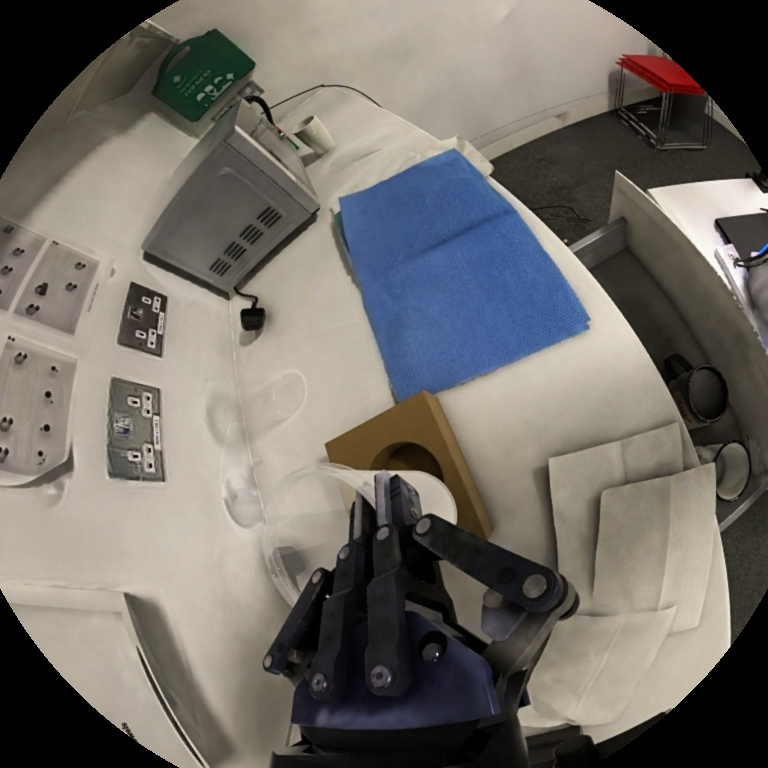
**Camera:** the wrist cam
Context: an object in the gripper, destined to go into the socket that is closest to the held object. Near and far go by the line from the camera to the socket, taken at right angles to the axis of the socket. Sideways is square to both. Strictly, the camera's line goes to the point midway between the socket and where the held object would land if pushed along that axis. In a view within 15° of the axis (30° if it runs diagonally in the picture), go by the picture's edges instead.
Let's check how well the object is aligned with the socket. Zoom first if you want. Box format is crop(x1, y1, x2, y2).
crop(280, 330, 540, 590)
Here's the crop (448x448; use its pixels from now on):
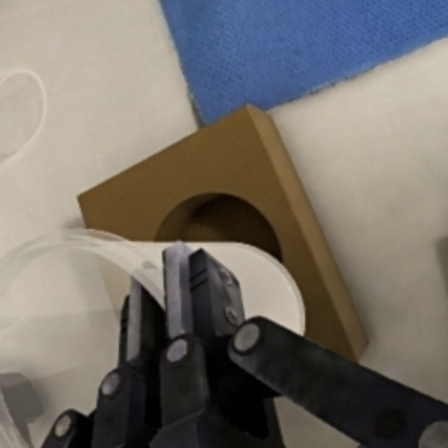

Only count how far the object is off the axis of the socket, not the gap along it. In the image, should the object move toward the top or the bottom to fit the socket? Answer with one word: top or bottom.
top

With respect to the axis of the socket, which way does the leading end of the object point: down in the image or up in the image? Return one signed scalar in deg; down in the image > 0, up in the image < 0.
-1

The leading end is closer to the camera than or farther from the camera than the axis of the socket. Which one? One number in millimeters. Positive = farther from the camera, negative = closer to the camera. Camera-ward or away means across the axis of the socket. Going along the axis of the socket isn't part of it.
-13.1

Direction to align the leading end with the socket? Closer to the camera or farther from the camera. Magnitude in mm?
13.1 mm farther
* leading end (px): [231, 316]
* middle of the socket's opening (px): [213, 263]
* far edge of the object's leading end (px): [168, 334]
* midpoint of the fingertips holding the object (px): [179, 273]
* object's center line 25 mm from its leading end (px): [211, 326]
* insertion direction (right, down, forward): [0.47, 0.21, 0.86]
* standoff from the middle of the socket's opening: 27.9 mm
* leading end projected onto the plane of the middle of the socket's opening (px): [250, 307]
